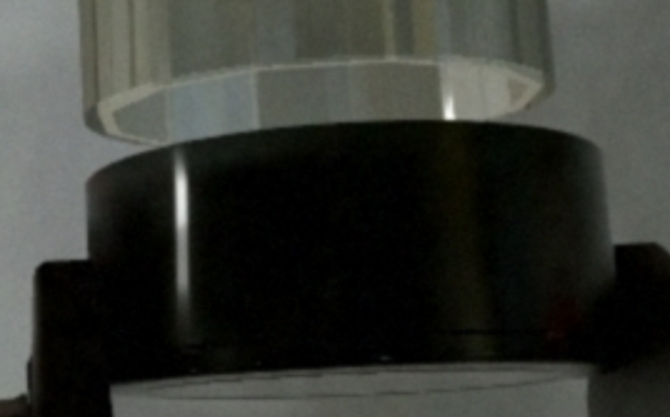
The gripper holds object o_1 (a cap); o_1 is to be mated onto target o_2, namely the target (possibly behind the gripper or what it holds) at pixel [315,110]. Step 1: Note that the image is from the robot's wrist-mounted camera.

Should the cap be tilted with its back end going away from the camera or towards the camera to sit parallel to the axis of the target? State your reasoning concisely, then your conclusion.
If it were straight, the cap would be seen about 81° from end-on
It's seen about 80° from end-on
Its back end leans 81 - 80 = 1° towards the camera, so its leading end points away from the camera
So: Away

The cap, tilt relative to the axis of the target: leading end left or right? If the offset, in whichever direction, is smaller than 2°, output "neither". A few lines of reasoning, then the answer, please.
Leading end at [338, 175]
20 mm back along its center line: [351, 364]
If it were straight, that would be at [352, 364]
The difference has a component of 1.5 px left
At about 9.69 px/mm, that's 1.5 / 9.69 = 0.2 mm
Its back end leans asin(0.2 / 20) = 1° that way, so its leading end points right
So: neither

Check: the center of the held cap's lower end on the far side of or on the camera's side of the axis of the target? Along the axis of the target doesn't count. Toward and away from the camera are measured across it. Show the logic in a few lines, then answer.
Leading end at [338, 175], target at [315, 110]
Gap along the axis ≈ 7.7 mm
Pushed straight on, it lands at [333, 105]
Its miss has a component of 3.9 px towards the camera
Scale that way ≈ 1.77 px/mm
Offset = 3.9 / 1.77 = 2.2 mm
So: Camera's side
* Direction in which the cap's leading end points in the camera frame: [-0.03, -0.98, 0.21]
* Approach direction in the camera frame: [-0.05, -0.98, 0.18]
